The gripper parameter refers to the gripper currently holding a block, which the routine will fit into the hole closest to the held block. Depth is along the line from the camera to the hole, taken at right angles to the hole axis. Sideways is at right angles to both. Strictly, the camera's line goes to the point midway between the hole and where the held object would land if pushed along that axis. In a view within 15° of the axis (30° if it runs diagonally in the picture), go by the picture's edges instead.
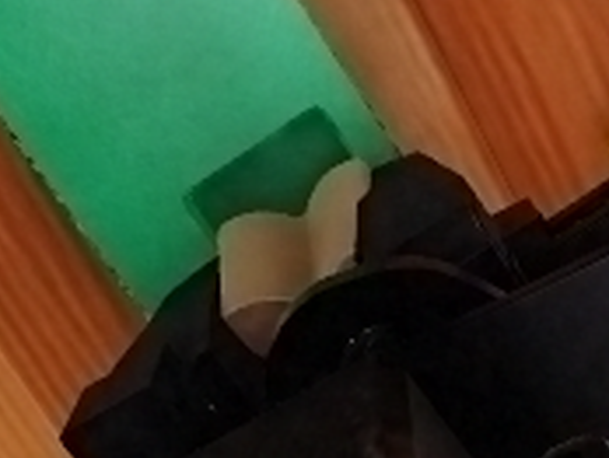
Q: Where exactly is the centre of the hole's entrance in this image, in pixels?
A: [295, 216]
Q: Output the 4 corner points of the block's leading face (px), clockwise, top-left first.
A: [213, 226], [359, 152], [432, 276], [292, 345]
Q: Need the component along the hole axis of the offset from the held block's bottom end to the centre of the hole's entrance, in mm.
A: 4.9
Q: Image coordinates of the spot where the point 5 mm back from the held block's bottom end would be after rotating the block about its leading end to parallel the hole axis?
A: [331, 263]
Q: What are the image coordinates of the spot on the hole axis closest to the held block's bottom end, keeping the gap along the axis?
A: [301, 225]
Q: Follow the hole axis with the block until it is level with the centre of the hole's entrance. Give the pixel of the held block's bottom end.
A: [318, 243]
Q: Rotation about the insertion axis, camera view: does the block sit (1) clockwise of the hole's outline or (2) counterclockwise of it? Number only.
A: 1
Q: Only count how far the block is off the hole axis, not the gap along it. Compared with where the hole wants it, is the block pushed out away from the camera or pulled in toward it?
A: Pushed out
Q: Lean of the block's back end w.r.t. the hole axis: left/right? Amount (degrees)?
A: 10 degrees left
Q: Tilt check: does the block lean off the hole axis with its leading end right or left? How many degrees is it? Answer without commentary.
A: 10 degrees right
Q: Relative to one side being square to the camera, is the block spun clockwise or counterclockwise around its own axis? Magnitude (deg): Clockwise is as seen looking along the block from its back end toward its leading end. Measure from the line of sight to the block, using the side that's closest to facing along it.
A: 18 degrees counterclockwise
